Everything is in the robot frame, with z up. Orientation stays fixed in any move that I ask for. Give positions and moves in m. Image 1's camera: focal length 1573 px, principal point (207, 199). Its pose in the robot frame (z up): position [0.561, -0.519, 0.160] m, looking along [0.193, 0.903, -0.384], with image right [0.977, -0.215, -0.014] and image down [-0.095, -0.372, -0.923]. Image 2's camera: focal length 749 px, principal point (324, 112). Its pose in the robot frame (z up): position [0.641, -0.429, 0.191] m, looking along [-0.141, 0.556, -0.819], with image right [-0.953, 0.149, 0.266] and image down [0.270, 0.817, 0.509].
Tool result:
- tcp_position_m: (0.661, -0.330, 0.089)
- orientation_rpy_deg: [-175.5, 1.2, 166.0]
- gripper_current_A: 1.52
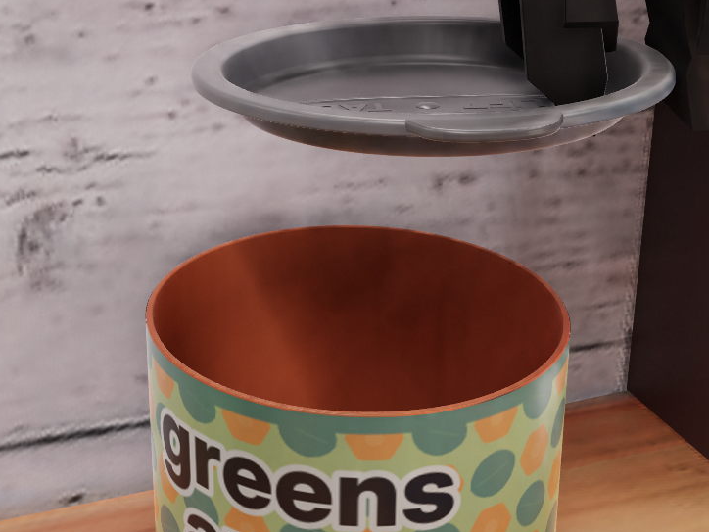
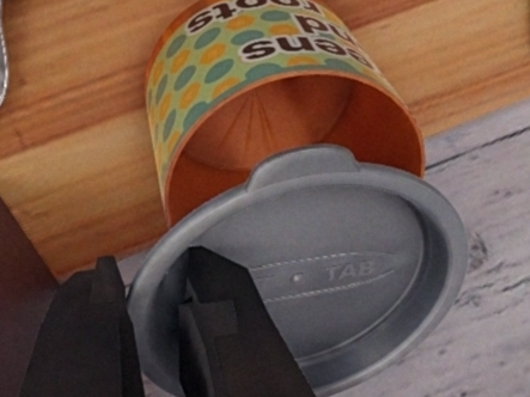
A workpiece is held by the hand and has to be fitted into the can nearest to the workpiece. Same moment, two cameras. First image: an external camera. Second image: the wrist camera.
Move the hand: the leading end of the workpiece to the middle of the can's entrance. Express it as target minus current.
(-0.008, 0.006, -0.033)
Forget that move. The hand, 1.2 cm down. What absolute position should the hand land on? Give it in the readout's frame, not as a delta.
(0.661, -0.330, 0.077)
